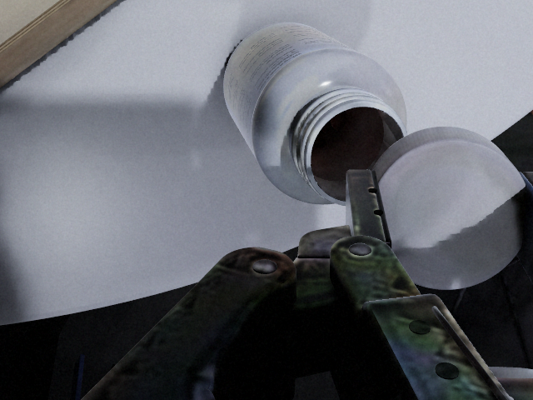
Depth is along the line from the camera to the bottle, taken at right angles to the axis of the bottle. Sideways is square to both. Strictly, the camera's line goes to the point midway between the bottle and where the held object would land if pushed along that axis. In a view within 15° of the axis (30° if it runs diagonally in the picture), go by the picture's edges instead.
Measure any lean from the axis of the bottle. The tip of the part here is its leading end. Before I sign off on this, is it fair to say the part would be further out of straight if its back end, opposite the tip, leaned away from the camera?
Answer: No
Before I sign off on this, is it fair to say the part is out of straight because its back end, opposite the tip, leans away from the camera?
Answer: No
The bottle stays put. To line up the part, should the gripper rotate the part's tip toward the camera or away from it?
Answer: Rotate the tip 13° toward the camera.
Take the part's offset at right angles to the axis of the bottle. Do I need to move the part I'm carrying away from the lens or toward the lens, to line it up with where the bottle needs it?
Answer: I need to move it toward the lens.
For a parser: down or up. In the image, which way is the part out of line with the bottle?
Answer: up
